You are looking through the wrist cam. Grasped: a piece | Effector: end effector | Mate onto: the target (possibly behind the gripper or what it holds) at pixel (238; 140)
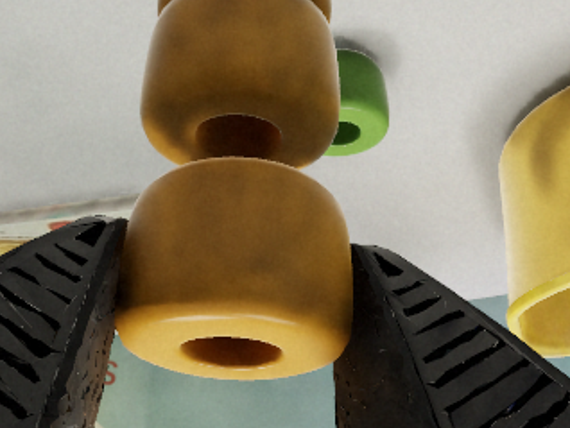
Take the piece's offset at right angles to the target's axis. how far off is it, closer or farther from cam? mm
farther, 2.2 mm

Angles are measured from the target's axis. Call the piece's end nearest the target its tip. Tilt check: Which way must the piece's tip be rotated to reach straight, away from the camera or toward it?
The tip must be rotated 8° toward the camera.

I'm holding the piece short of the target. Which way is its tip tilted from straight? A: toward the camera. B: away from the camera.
B
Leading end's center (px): x=239, y=213
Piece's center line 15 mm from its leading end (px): x=233, y=321
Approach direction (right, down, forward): [0.07, -0.86, 0.50]
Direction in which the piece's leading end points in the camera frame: [0.08, -0.79, 0.61]
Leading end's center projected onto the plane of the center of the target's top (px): x=242, y=148
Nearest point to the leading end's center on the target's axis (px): x=234, y=206
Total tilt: 8°
